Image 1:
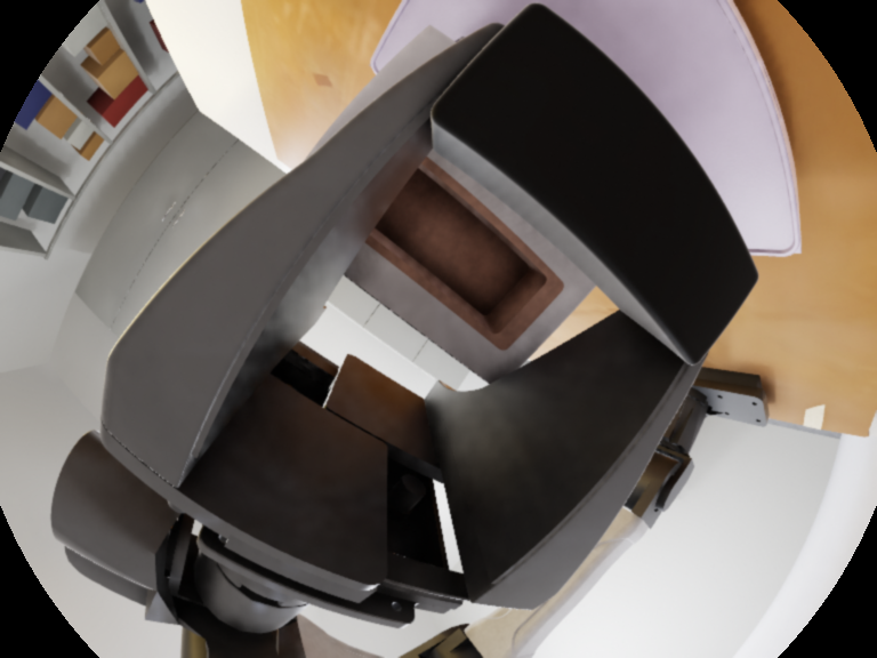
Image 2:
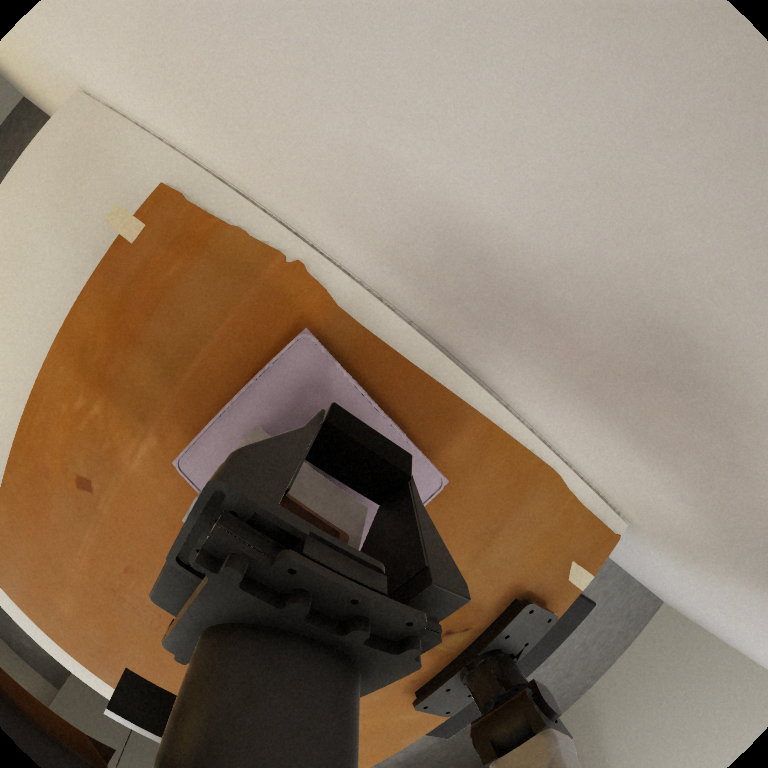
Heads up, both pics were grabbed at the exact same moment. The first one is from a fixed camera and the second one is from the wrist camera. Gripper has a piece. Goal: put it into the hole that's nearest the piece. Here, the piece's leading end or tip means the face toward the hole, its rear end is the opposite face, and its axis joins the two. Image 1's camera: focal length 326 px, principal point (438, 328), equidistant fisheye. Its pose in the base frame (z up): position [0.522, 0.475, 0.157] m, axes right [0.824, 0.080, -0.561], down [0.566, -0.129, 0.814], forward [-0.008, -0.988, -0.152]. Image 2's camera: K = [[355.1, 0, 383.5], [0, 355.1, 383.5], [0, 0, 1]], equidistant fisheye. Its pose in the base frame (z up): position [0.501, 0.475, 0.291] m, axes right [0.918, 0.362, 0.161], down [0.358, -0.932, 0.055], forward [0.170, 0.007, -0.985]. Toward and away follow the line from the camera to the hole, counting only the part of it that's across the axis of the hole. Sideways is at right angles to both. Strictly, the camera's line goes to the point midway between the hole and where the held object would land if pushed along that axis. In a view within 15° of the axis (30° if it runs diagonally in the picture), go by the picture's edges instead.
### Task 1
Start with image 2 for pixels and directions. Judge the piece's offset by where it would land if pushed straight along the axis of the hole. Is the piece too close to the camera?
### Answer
No.

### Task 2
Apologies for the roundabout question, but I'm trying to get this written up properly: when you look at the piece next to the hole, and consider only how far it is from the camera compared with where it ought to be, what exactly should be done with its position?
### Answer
Move it closer to the camera

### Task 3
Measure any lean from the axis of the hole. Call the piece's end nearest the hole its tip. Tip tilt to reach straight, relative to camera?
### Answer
3.2° toward the camera.

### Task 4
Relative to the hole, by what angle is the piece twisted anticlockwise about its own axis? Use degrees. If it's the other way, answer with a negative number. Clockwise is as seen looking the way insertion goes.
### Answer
4.2

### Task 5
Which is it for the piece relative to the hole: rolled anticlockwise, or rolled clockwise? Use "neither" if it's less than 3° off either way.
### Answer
Anticlockwise

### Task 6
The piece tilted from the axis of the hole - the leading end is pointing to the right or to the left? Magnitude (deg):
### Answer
0.5° right
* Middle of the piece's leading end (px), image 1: (572, 194)
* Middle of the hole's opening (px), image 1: (452, 246)
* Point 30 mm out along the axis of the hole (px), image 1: (471, 270)
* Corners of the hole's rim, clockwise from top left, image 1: (401, 148), (549, 279), (496, 336), (345, 216)
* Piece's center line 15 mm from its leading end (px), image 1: (612, 197)
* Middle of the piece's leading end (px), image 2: (343, 470)
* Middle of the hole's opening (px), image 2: (294, 520)
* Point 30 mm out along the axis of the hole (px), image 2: (326, 489)
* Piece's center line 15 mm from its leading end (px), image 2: (359, 453)
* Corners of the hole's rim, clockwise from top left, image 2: (260, 476), (340, 533), (331, 563), (242, 503)
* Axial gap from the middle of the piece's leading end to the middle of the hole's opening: 27.1 mm
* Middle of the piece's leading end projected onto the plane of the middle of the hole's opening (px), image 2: (315, 497)
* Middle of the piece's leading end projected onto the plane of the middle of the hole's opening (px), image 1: (526, 195)

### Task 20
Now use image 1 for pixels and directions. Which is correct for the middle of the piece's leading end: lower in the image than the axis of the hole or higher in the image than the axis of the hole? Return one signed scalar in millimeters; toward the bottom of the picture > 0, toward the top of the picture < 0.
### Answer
-14.2
